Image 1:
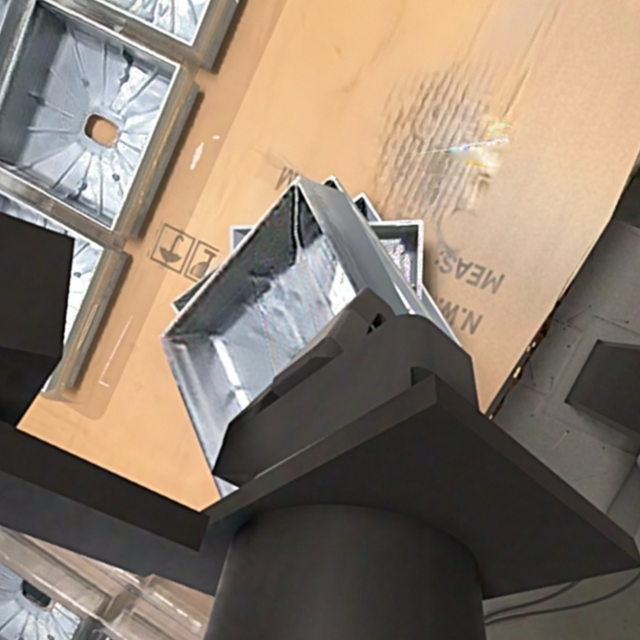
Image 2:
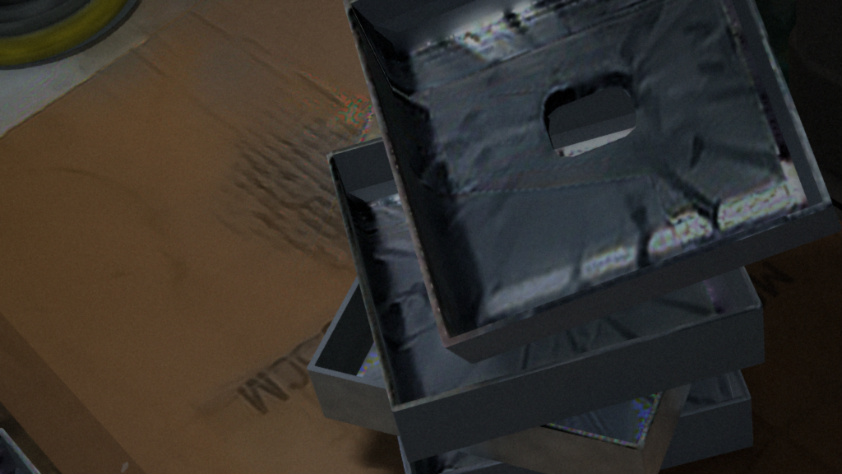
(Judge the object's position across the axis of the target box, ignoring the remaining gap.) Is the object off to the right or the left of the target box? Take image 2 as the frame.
It's off to the right.
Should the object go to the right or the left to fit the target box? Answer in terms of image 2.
It should go to the left.
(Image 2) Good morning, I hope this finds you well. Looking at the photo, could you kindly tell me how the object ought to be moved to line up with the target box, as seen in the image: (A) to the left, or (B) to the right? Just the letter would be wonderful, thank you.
A
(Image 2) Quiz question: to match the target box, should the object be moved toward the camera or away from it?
Toward it
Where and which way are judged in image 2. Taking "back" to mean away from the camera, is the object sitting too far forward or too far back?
too far back
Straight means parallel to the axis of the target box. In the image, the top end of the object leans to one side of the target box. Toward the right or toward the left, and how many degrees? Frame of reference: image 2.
Toward the left, 12°
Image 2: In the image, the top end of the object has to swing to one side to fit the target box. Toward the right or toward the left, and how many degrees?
Toward the right, 12°
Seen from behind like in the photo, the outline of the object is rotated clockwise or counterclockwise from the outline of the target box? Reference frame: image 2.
clockwise
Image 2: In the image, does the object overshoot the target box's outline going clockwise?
Yes.
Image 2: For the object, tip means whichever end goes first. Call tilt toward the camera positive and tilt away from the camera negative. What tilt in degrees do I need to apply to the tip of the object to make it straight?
+26°
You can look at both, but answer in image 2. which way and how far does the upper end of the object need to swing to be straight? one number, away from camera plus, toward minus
+26°
